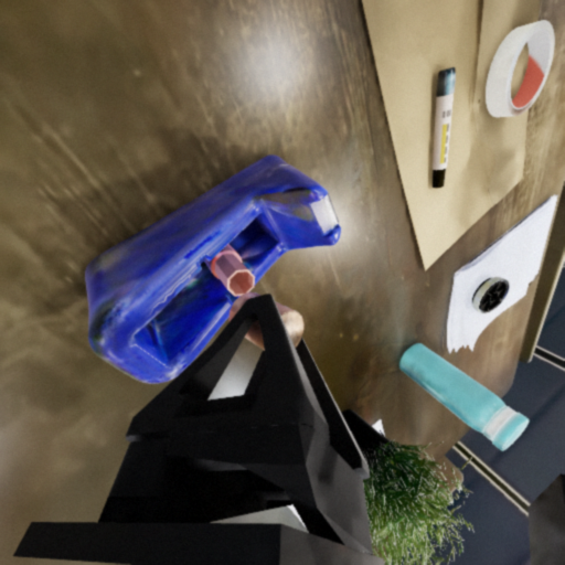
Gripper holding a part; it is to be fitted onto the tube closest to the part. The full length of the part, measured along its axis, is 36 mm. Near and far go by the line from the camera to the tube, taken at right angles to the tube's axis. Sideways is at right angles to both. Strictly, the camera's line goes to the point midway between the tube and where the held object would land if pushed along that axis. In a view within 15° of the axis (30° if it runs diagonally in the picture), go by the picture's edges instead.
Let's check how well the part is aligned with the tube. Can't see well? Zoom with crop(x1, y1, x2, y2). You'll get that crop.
crop(180, 250, 300, 370)
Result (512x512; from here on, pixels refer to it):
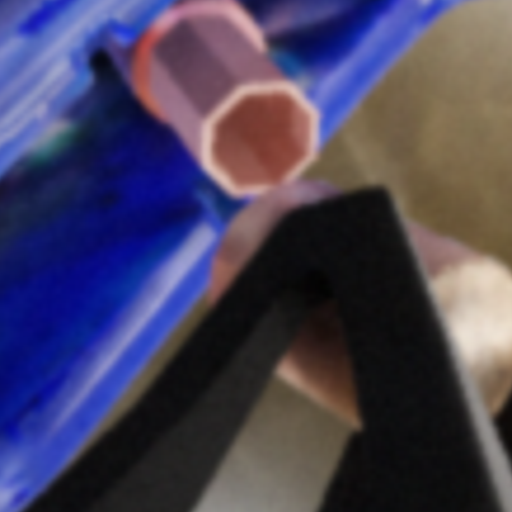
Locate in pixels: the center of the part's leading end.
(285, 266)
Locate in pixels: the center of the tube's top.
(261, 140)
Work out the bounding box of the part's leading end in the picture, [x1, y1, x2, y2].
[206, 177, 356, 353]
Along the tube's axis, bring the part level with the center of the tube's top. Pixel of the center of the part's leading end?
(227, 184)
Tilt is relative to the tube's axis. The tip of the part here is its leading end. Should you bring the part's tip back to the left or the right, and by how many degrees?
The right, 16°
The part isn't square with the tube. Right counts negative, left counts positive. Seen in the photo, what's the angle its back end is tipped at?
-16°
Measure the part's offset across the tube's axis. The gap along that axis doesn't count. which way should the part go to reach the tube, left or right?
right
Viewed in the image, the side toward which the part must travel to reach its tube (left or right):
Right
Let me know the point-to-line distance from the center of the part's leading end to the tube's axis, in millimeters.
9 mm
